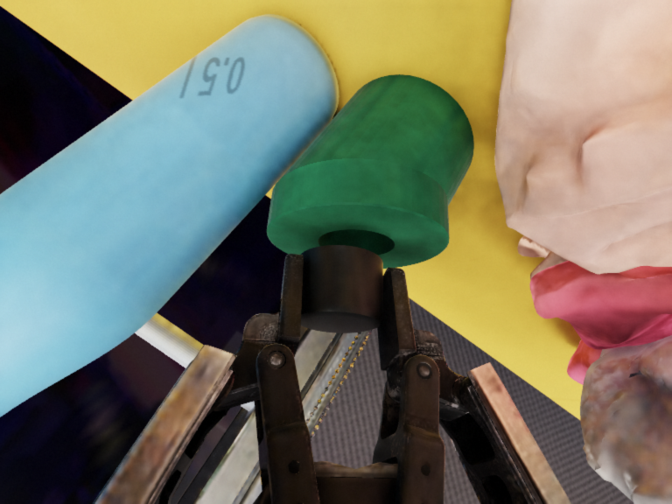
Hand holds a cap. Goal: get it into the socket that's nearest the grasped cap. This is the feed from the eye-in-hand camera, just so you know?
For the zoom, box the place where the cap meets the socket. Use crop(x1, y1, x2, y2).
crop(230, 150, 460, 380)
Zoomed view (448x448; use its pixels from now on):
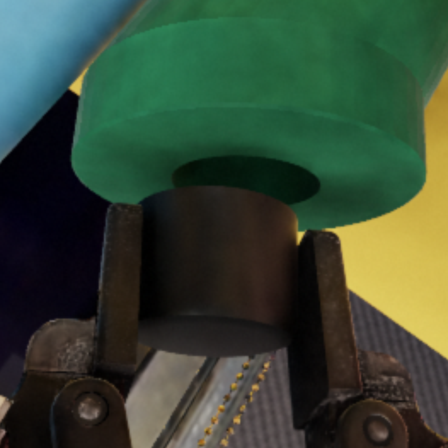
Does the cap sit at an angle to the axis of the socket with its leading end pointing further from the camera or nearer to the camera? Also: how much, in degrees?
Further, 5 deg
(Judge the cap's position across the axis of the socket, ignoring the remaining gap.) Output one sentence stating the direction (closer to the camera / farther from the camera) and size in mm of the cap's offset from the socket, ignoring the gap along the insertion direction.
The cap is 16.9 mm closer to the camera.
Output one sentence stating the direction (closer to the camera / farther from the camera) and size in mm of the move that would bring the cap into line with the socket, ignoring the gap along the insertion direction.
Move it 16.9 mm farther from the camera.
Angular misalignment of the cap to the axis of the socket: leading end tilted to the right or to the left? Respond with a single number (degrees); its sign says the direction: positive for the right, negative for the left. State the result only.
-1
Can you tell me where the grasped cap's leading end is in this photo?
(214, 220)
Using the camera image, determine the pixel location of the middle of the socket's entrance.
(245, 184)
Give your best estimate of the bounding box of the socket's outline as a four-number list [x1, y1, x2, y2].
[171, 155, 320, 208]
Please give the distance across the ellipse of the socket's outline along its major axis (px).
149 px
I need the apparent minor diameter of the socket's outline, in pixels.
52 px
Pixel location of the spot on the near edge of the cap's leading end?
(214, 185)
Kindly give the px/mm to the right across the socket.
3.9
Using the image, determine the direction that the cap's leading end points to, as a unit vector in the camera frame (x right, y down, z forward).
[0.05, -0.91, 0.41]
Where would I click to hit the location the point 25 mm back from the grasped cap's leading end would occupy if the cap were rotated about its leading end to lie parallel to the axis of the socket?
(207, 331)
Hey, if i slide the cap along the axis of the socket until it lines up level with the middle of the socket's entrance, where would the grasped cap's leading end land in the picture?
(218, 157)
